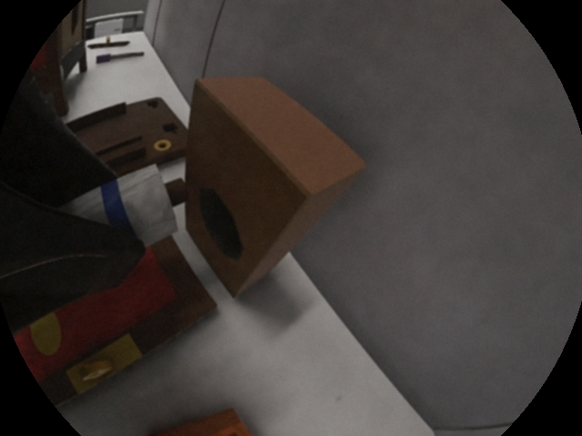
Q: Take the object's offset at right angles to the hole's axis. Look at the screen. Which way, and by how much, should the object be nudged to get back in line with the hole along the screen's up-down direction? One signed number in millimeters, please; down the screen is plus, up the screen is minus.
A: +17.3 mm

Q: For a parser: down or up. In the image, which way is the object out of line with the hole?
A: up

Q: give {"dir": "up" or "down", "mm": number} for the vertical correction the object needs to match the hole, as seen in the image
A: {"dir": "down", "mm": 17.3}

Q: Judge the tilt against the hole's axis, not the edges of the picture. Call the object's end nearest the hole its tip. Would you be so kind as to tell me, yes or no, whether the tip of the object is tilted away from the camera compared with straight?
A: No

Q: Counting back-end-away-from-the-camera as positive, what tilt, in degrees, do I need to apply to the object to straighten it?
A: -4 degrees
